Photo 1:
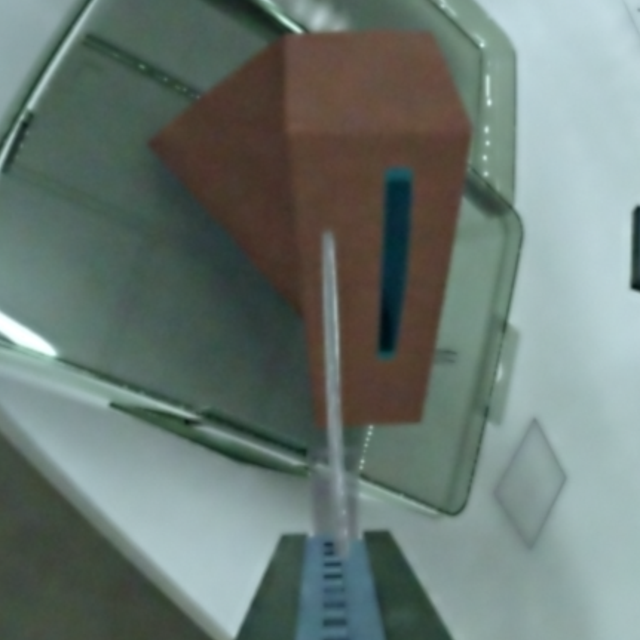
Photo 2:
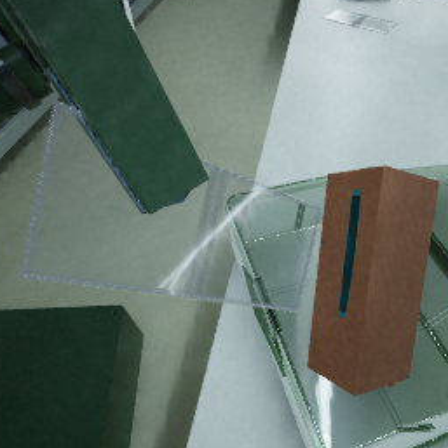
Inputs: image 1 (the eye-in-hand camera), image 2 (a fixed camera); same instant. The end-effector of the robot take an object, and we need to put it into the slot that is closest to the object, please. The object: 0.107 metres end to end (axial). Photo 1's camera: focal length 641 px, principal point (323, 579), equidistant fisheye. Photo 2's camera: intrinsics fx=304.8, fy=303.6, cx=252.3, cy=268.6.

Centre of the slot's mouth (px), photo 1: (393, 277)
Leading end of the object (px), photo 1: (332, 333)
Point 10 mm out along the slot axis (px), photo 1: (399, 312)
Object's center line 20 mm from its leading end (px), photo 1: (338, 402)
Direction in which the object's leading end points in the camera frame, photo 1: [-0.04, -0.89, 0.46]
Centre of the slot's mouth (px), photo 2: (349, 255)
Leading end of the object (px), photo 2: (309, 260)
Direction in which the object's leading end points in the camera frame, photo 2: [0.81, 0.17, 0.56]
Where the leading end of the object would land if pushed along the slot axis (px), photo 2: (326, 260)
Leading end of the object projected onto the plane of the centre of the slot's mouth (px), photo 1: (330, 293)
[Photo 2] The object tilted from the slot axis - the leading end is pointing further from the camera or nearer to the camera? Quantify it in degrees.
1° further
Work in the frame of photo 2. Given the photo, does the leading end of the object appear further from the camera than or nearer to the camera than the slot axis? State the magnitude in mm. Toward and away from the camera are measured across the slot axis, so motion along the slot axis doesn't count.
13.9 mm further
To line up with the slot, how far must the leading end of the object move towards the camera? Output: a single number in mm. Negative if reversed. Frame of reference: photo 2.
13.9
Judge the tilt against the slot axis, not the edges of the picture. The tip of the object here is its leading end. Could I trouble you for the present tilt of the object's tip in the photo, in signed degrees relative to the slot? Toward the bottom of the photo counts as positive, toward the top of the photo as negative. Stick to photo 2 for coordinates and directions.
+10°
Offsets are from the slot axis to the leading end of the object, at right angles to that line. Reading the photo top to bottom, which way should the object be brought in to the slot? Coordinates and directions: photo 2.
Toward the top
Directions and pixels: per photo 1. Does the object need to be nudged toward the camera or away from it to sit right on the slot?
Toward it
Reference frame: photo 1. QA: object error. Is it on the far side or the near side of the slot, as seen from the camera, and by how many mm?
Far side, 3.0 mm
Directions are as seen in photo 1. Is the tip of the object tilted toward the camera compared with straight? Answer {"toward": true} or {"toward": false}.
{"toward": false}
